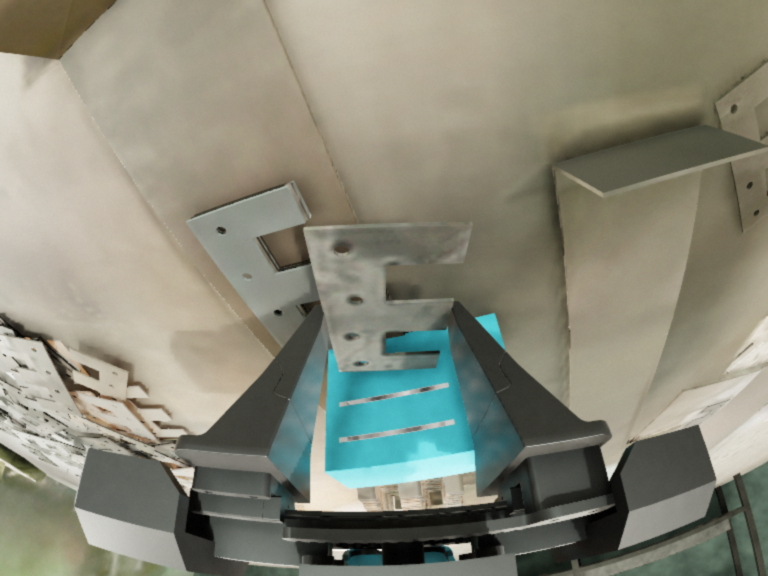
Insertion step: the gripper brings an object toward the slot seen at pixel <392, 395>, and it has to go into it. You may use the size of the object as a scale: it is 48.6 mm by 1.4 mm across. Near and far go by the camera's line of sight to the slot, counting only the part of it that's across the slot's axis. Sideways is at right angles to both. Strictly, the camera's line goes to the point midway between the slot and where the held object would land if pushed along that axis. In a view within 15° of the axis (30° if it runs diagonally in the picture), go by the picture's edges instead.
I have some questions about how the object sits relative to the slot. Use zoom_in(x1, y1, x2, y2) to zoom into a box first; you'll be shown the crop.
zoom_in(190, 150, 490, 450)
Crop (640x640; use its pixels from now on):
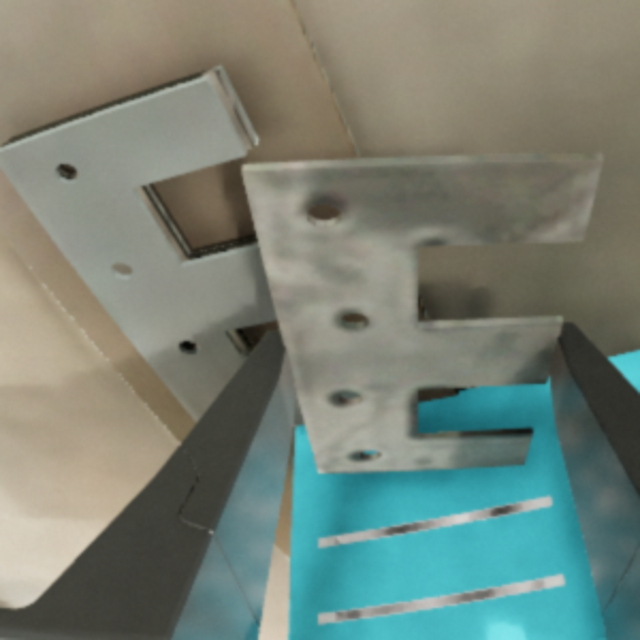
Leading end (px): (421, 467)
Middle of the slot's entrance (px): (432, 524)
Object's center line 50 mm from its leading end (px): (422, 360)
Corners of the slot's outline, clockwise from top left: (335, 536), (532, 500), (533, 508), (335, 544)
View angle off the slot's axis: 31°
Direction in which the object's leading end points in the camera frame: [0.00, 0.57, 0.82]
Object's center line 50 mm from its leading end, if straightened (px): (349, 336)
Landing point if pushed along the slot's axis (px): (433, 490)
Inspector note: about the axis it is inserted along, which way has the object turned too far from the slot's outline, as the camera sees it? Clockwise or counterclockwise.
clockwise
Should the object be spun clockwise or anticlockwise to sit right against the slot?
anticlockwise
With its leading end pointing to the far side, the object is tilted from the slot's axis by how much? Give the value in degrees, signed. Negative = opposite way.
14
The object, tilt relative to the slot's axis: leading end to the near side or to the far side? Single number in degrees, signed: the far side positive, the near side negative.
14
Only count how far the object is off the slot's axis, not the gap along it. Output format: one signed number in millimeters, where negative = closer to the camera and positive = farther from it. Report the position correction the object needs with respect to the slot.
-8.2
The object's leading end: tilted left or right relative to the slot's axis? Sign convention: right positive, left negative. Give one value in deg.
-11
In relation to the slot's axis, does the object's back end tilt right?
Yes
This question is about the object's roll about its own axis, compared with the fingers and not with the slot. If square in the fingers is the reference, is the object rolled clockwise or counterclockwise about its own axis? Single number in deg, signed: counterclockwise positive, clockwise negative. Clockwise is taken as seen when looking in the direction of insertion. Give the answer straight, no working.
1
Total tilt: 18°
